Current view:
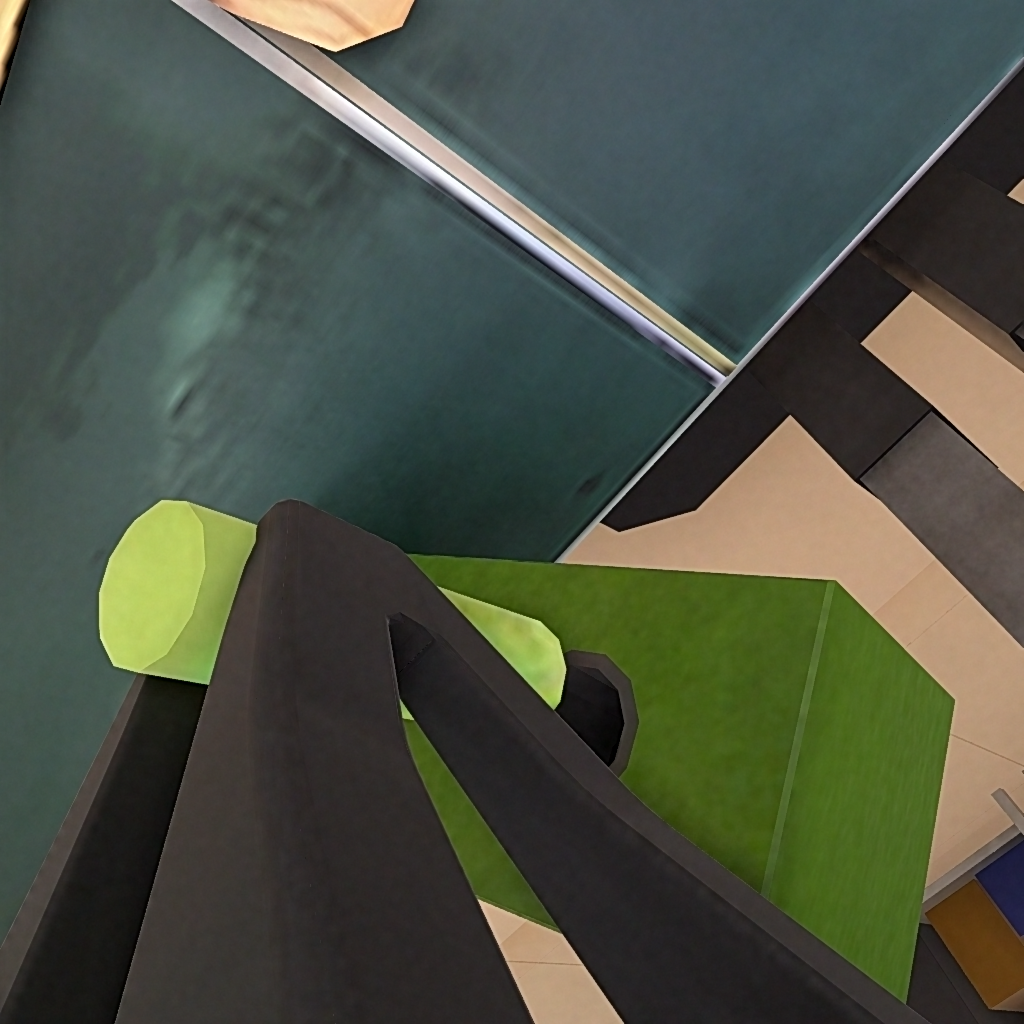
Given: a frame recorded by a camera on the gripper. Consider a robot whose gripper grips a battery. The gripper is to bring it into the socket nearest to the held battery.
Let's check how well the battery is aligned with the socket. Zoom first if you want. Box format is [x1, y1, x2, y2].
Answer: [390, 560, 740, 910]
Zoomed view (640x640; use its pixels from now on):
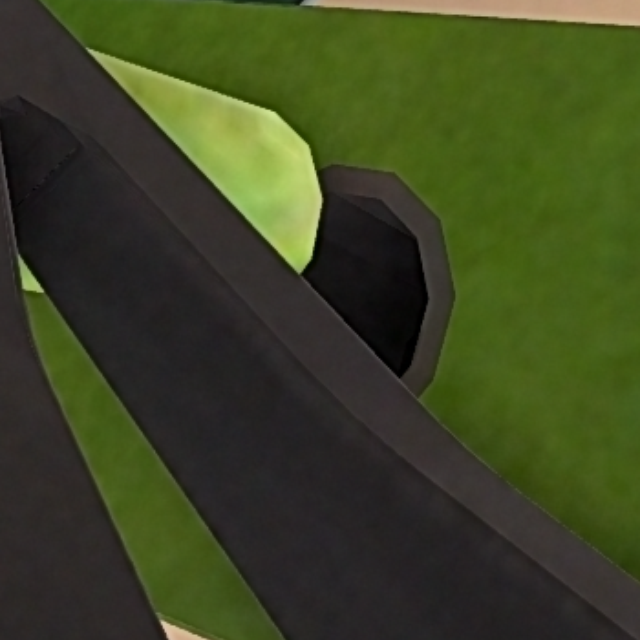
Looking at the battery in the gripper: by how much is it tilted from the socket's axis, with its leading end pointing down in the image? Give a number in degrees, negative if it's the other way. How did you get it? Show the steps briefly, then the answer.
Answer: Leading end at [240, 215]
10 mm back along its center line: [141, 190]
If it were straight, that would be at [139, 163]
The difference has a component of 23.8 px down in the image
At about 16.87 px/mm, that's 23.8 / 16.87 = 1.4 mm
Its back end leans asin(1.4 / 10) = 8° that way, so its leading end points up in the image
Final answer: -8
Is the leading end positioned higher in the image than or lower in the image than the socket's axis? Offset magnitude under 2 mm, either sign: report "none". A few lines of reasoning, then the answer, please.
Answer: Leading end at [240, 215], socket at [321, 310]
Gap along the axis ≈ 11.1 mm
Pushed straight in, it lands at [338, 266]
Its miss has a component of 47.0 px up in the image
Scale that way ≈ 14.87 px/mm
Offset = 47.0 / 14.87 = 3.2 mm
Final answer: Higher
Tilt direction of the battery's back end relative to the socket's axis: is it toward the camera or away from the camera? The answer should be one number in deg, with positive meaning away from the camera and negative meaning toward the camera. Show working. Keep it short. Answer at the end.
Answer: If it were straight, the battery would be seen about 43° from end-on
It's seen about 38° from end-on
Its back end leans 43 - 38 = 5° toward the camera, so its leading end points away from the camera
Final answer: -5
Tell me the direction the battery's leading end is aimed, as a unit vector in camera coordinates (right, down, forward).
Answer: [0.60, 0.28, 0.75]
